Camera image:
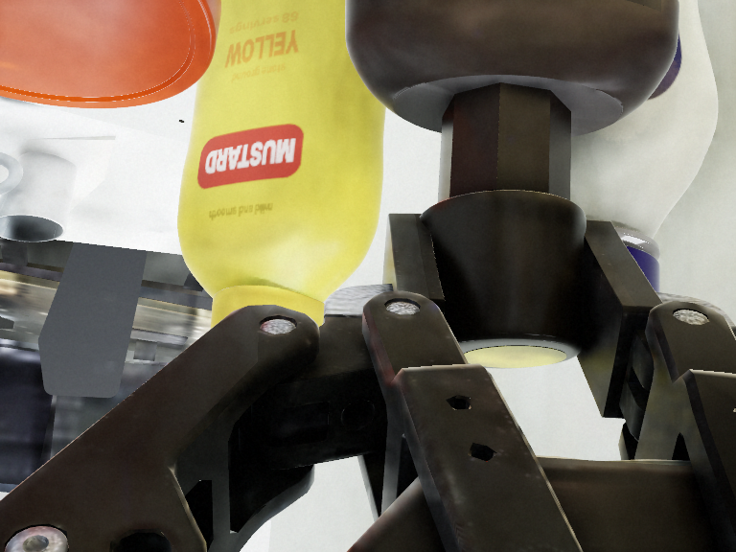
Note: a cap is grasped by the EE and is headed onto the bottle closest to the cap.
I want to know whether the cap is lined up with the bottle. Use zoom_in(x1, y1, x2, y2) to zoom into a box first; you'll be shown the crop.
zoom_in(360, 80, 660, 380)
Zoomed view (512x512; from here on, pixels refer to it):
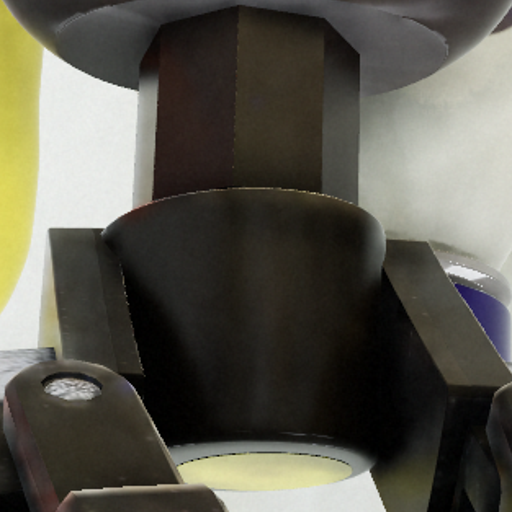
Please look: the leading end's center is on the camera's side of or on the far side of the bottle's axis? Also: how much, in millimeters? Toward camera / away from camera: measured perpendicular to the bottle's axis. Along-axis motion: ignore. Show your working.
Leading end at (239, 241), bottle at (242, 228)
Gap along the axis ≈ 4.0 mm
Pushed straight on, it lands at (240, 208)
Its miss has a component of 20.2 px towards the camera
Scale that way ≈ 3.13 px/mm
Offset = 20.2 / 3.13 = 6.5 mm
Final answer: Camera's side, 6.5 mm
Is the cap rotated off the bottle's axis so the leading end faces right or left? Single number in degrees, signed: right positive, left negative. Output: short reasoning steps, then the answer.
Leading end at (239, 241)
20 mm back along its center line: (243, 412)
If it were straight, that would be at (233, 412)
The difference has a component of 10.4 px right
At about 9.27 px/mm, that's 10.4 / 9.27 = 1.1 mm
Its tail end leans asin(1.1 / 20) = 3° that way, so its leading end points left
Final answer: -3
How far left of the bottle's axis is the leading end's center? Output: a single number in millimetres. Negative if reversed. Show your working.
Leading end at (239, 241), bottle at (242, 228)
Gap along the axis ≈ 4.0 mm
Pushed straight on, it lands at (240, 208)
Its miss has a component of 3.1 px left
Scale that way ≈ 8.74 px/mm
Offset = 3.1 / 8.74 = 0.4 mm
Final answer: +0.4
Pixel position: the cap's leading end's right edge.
(384, 237)
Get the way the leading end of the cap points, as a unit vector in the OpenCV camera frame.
[0.02, -0.96, 0.30]
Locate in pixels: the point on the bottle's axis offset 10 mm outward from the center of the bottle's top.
(240, 309)
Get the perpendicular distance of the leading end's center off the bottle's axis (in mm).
6.5 mm
